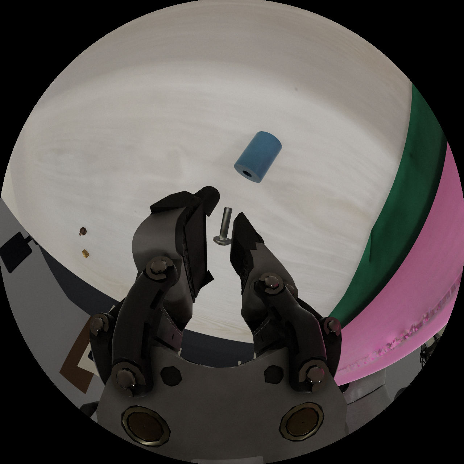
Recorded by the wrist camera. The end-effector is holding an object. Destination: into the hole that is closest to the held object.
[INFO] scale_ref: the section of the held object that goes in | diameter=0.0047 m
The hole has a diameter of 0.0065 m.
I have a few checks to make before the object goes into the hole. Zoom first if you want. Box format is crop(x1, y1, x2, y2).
crop(160, 140, 280, 260)
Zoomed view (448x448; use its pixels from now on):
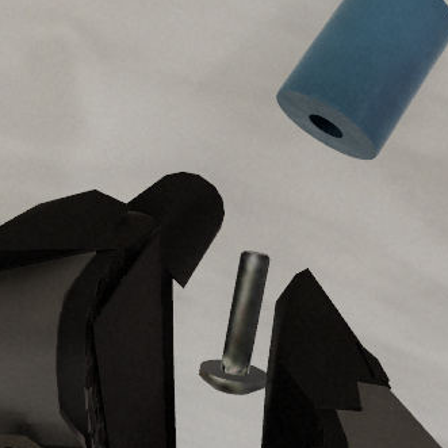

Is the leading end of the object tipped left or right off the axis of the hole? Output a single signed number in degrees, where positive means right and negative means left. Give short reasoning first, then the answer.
Leading end at [256, 252]
20 mm back along its center line: [234, 371]
If it were straight, that would be at [190, 359]
The difference has a component of 45.0 px right
At about 6.12 px/mm, that's 45.0 / 6.12 = 7.4 mm
Its rear end leans asin(7.4 / 20) = 22° that way, so its leading end points left
Answer: -22

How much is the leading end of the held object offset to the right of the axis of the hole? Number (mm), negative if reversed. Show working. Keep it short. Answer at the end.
Leading end at [256, 252], hole at [325, 126]
Gap along the axis ≈ 23.8 mm
Pushed straight in, it lands at [333, 132]
Its miss has a component of 9.6 px right
Scale that way ≈ 6.12 px/mm
Offset = 9.6 / 6.12 = 1.6 mm
Answer: 1.6

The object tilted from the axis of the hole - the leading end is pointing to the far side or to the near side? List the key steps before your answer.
If it were straight, the object would be seen about 86° from end-on
It's seen about 96° from end-on
Its rear end leans 96 - 86 = 10° to the far side, so its leading end points to the near side
Answer: near side
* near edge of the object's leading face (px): [256, 254]
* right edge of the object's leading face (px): [270, 255]
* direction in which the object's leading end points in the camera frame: [0.19, -0.95, -0.24]
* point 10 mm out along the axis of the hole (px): [293, 175]
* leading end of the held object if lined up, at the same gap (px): [247, 247]
